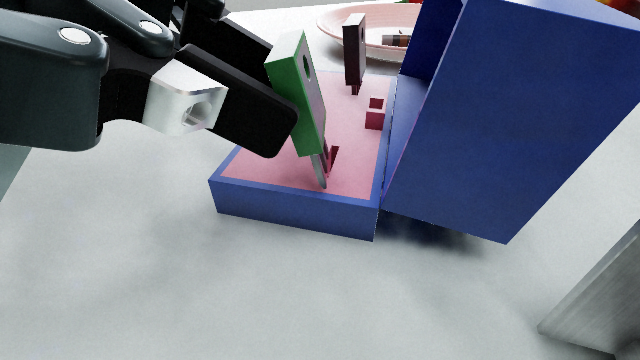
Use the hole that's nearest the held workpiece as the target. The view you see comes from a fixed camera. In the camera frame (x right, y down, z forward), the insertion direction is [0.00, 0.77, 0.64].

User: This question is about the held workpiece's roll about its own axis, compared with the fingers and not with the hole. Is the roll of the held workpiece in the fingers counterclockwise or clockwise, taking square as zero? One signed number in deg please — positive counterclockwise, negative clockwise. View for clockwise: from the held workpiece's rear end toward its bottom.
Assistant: 2
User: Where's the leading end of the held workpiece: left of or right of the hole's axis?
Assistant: Left
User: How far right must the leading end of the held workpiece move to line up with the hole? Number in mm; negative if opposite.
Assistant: 1.6
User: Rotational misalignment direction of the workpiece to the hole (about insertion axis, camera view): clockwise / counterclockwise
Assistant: counterclockwise
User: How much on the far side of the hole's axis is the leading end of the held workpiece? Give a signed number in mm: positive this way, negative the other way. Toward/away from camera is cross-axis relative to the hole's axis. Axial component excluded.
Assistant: -10.7
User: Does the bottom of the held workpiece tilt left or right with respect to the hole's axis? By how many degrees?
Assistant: 15 deg right
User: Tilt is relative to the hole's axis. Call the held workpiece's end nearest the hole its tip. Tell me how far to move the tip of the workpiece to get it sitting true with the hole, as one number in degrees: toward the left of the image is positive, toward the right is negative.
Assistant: 15°
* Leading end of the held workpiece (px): [326, 172]
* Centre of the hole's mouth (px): [330, 160]
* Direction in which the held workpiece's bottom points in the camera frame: [0.25, 0.75, 0.61]
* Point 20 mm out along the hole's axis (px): [331, 121]
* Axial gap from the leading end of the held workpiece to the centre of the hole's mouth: 1.2 mm
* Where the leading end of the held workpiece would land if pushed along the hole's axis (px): [326, 175]
